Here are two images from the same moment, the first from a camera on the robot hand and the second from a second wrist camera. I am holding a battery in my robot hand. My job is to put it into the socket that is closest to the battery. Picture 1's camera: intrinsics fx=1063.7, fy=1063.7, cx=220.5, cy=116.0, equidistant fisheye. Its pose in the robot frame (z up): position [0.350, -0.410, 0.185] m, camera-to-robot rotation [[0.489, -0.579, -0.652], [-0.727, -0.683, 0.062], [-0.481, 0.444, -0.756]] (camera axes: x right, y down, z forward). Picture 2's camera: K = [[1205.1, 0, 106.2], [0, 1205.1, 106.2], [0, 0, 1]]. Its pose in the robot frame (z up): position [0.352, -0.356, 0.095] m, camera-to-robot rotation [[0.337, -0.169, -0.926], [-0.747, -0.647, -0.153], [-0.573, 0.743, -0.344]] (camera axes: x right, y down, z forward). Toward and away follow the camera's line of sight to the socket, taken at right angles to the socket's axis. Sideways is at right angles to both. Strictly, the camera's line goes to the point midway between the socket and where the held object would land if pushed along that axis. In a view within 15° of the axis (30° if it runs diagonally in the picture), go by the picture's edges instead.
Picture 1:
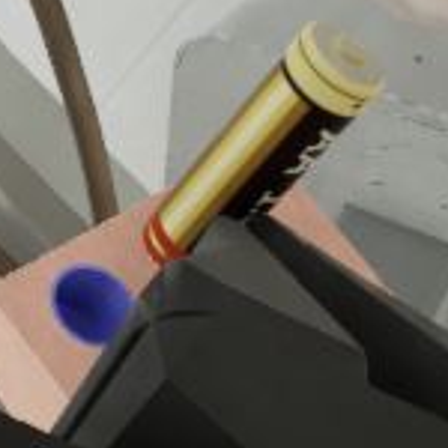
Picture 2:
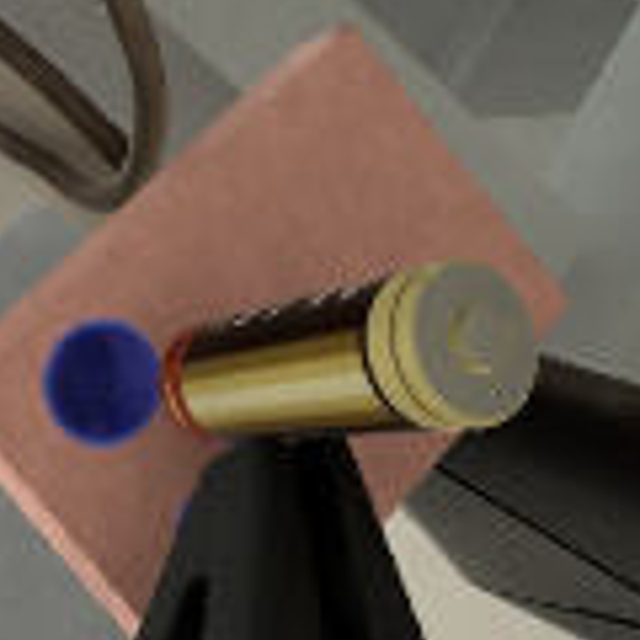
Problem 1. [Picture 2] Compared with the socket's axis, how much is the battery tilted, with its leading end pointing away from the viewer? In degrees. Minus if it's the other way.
-2
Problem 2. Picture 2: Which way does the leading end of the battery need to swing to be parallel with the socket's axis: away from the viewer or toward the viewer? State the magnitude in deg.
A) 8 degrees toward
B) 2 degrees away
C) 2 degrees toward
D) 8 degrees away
B
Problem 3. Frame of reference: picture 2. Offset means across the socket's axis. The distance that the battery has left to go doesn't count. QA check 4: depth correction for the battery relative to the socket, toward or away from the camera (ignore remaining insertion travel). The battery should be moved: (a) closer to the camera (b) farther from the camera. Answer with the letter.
a
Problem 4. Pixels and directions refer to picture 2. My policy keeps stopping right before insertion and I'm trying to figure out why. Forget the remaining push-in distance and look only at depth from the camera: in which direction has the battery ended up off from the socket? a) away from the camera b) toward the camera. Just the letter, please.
a
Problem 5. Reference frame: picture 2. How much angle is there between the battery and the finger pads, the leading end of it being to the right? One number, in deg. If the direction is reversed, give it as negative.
-3
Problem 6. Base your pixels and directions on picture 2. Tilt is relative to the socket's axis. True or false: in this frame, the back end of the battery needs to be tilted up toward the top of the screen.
False
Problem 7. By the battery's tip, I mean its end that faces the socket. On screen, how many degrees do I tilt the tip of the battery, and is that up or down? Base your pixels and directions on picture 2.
7°, up
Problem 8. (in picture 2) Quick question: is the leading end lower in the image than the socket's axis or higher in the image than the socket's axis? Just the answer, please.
Higher
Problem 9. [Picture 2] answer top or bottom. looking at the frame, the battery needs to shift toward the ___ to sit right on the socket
bottom
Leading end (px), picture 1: (176, 249)
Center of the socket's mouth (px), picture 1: (93, 305)
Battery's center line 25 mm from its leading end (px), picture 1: (257, 157)
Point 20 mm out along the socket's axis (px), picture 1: (141, 251)
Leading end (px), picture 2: (209, 383)
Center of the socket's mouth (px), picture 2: (103, 381)
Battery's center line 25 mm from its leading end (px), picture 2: (323, 364)
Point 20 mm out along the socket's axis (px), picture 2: (159, 389)
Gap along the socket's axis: 22.0 mm
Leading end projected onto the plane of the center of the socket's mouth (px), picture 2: (142, 376)
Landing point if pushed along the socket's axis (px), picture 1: (121, 308)
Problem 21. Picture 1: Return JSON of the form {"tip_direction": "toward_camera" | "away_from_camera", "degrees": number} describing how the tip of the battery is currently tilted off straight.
{"tip_direction": "toward_camera", "degrees": 7}
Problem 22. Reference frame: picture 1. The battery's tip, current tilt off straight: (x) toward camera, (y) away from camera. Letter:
x
